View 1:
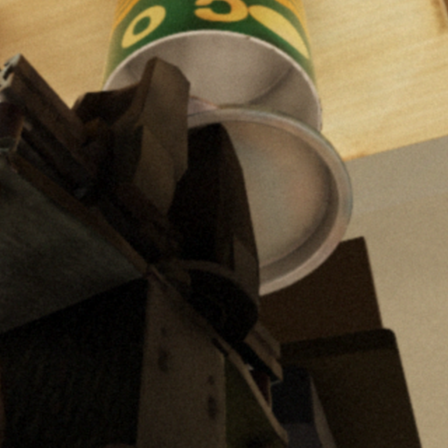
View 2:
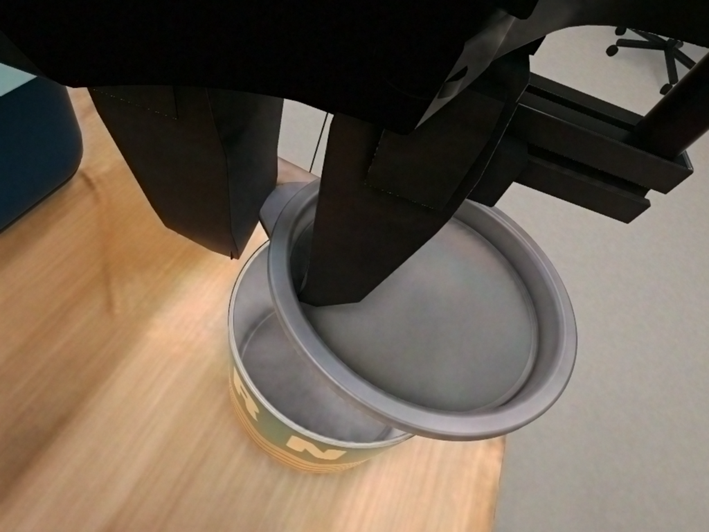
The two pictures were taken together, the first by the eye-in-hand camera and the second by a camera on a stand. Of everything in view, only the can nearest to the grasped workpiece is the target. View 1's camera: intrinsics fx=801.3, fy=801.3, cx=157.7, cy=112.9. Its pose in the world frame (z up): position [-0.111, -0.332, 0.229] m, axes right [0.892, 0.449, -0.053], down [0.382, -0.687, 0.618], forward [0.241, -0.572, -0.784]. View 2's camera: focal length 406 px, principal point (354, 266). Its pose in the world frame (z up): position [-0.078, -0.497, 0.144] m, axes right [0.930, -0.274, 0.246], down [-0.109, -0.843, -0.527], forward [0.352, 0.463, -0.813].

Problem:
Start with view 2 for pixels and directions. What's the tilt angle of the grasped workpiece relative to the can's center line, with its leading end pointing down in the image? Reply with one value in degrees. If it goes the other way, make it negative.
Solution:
6

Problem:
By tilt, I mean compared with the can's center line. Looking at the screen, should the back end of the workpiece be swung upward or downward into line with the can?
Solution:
downward

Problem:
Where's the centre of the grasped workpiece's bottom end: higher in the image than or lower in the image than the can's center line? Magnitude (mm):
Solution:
Lower, 2.7 mm

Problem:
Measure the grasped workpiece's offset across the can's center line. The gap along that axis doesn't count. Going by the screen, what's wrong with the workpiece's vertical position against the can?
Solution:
It's low

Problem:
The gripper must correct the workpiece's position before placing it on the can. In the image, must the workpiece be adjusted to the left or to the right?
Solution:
To the left

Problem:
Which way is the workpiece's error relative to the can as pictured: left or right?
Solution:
Right

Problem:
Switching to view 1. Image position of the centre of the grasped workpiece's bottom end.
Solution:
(223, 193)

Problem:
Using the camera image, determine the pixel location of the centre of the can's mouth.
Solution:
(208, 125)

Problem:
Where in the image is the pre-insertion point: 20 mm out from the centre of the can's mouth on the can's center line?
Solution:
(207, 172)

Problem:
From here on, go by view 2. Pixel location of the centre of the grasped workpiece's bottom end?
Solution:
(415, 293)

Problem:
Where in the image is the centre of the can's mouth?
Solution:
(356, 315)

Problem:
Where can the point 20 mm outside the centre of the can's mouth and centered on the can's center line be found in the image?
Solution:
(378, 276)

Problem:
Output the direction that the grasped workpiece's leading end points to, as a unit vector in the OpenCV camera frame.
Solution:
[-0.26, 0.61, 0.75]

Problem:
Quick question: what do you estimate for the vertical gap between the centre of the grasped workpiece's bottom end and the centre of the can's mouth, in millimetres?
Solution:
19.4 mm

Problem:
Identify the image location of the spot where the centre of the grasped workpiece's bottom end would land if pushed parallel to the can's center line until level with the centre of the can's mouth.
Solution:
(388, 328)

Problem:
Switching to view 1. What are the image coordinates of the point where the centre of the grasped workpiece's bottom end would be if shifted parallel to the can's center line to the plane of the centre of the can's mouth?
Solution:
(222, 146)
